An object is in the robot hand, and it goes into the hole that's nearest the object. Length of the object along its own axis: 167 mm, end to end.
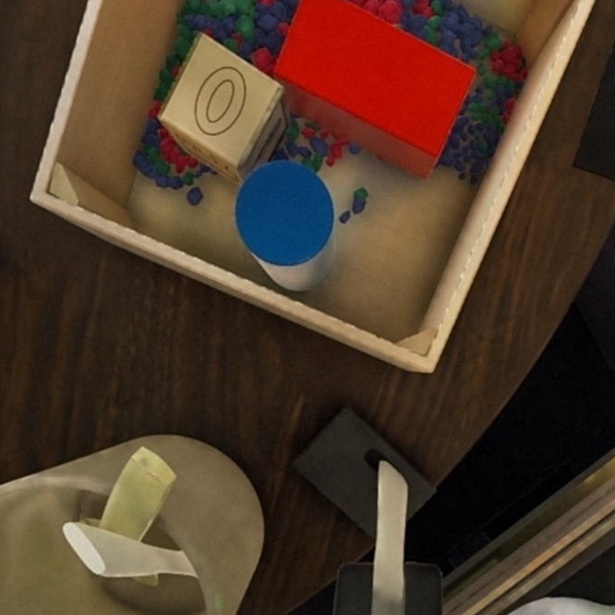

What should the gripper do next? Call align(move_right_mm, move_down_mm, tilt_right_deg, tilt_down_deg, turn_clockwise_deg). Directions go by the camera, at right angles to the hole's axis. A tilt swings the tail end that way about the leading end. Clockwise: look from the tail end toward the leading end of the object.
align(-3.9, -1.3, 5, -1, 0)
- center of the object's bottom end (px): (393, 472)
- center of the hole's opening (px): (383, 468)
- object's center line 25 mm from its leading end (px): (393, 485)
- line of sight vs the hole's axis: 11°
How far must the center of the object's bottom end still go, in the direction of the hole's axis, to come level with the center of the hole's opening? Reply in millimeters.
Hard to tell when looking along the axis: probably 0 to 5 mm. A side view would help.
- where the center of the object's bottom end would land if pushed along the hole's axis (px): (393, 471)
